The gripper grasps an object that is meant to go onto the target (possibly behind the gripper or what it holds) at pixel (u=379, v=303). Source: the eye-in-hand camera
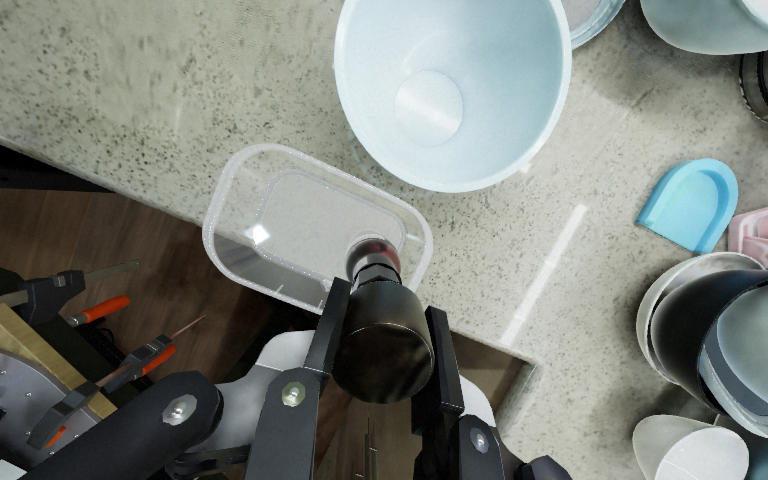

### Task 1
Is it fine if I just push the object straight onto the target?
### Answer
No. Swing the object's tail end 6 deg right and 10 deg to the near side, pivoting on its leading end. Move the object 3.1 mm to the far side. Then push it straight on.
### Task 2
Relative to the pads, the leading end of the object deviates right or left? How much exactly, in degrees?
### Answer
Right, 1 deg
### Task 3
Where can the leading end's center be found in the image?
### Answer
(382,316)
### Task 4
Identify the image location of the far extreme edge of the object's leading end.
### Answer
(388,349)
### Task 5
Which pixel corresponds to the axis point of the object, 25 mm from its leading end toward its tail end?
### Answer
(382,366)
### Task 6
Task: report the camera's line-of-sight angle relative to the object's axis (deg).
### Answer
37 deg
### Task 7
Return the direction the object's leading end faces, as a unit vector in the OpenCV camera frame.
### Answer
[0.00, -0.33, 0.95]
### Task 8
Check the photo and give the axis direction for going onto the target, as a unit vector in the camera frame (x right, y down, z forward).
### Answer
[-0.08, -0.15, 0.99]
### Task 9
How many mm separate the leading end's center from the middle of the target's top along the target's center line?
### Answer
21.0 mm
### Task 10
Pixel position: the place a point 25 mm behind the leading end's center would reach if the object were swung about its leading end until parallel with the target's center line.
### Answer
(389,354)
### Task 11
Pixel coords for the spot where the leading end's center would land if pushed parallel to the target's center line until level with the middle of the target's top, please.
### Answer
(379,297)
